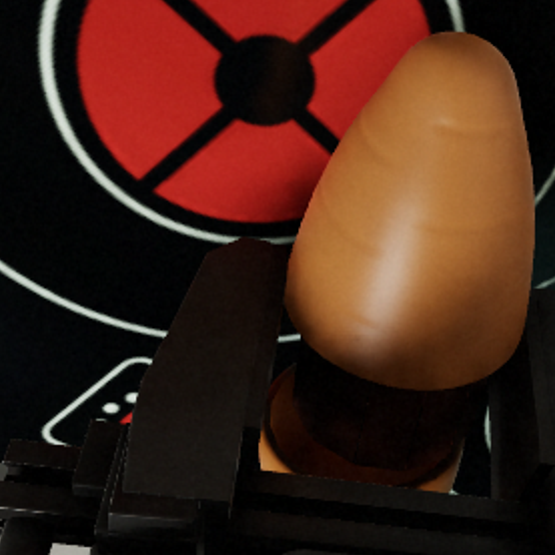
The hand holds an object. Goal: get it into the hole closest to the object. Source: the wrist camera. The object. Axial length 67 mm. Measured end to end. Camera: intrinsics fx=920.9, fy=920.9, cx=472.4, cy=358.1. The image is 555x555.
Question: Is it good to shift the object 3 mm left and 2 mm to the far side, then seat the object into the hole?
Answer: Not yet. Tilt the object's rear end 4.9° left, pivoting on its leading end. Then make that move, and slide it straight in.
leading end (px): [383, 399]
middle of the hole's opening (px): [364, 416]
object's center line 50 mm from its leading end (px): [442, 153]
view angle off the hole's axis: 42.8°
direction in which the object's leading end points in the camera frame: [-0.23, 0.70, 0.67]
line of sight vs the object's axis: 43.8°
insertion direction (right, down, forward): [-0.14, 0.72, 0.68]
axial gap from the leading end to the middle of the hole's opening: 7 mm
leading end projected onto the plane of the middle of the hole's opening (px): [380, 427]
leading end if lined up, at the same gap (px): [366, 387]
